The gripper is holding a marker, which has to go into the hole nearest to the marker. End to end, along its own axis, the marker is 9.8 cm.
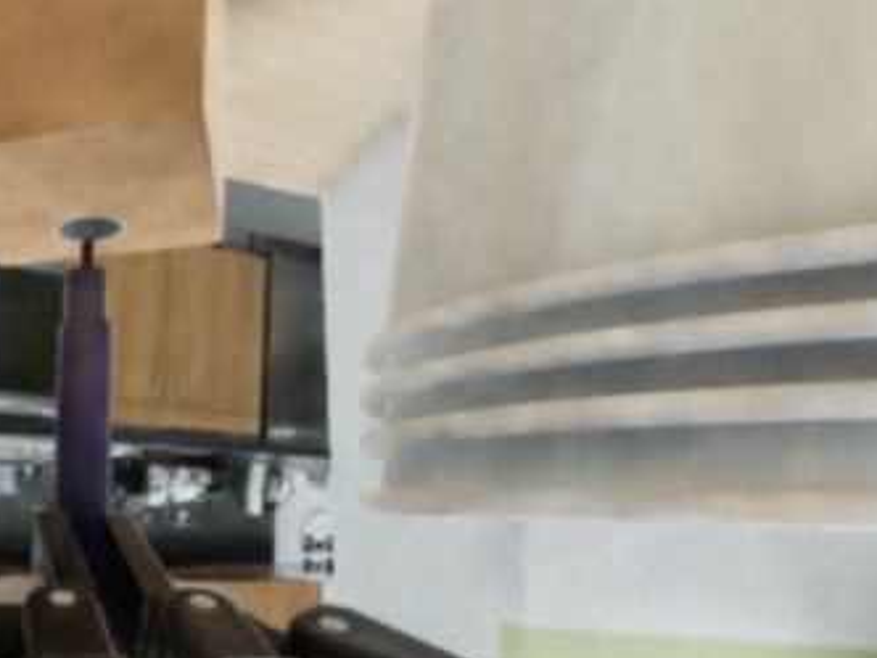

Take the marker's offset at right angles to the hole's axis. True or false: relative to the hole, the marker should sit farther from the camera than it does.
True
